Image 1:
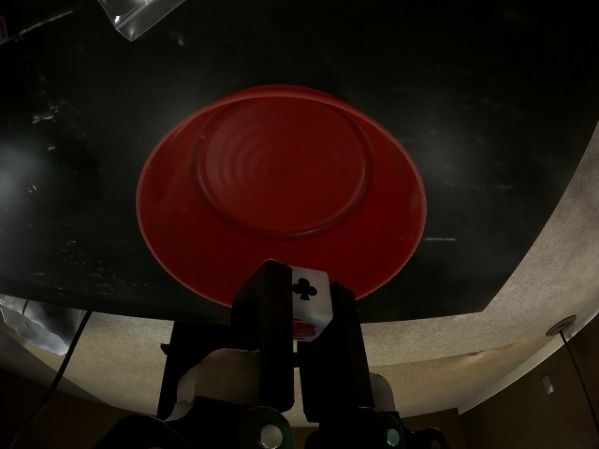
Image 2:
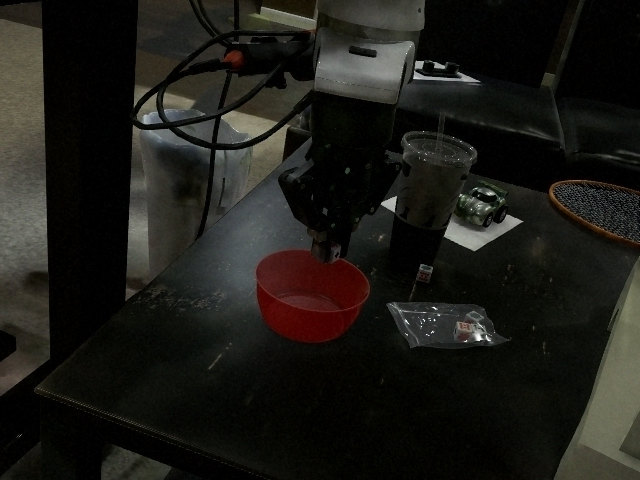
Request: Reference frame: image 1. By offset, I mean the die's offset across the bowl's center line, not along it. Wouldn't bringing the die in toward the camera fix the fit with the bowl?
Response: No
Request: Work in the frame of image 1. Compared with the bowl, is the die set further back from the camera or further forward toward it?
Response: Further forward
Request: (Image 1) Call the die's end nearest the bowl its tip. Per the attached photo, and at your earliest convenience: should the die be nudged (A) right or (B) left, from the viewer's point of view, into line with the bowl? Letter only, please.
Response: B
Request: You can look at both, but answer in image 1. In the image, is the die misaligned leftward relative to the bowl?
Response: No
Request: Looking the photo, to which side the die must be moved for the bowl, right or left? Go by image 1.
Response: Left
